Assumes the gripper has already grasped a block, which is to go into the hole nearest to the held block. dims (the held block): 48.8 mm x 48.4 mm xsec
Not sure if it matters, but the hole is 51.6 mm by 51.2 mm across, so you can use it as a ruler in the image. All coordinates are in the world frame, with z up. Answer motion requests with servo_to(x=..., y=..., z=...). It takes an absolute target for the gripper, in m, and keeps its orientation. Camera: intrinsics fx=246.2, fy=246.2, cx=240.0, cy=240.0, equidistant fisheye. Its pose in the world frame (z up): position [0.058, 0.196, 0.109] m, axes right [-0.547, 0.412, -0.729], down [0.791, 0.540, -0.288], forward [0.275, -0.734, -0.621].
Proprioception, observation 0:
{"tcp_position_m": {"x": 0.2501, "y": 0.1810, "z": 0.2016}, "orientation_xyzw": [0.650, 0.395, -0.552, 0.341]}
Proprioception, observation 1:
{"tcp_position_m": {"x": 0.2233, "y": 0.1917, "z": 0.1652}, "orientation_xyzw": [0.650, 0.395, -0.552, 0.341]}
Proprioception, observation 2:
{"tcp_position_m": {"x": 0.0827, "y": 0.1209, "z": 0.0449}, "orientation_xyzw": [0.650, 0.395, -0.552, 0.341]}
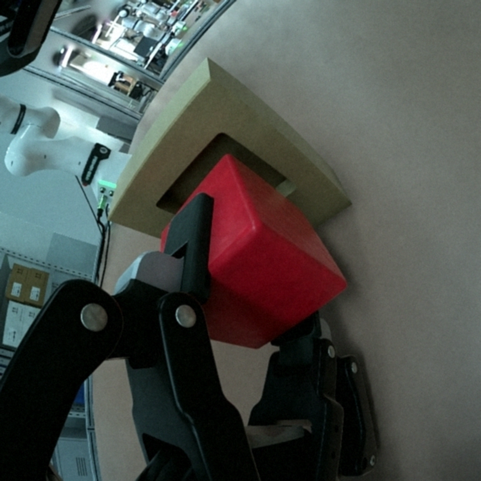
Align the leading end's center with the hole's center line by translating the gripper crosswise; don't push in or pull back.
servo_to(x=0.0807, y=0.1218, z=0.0485)

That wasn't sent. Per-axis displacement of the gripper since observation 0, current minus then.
{"x": -0.1674, "y": -0.0601, "z": -0.1567}
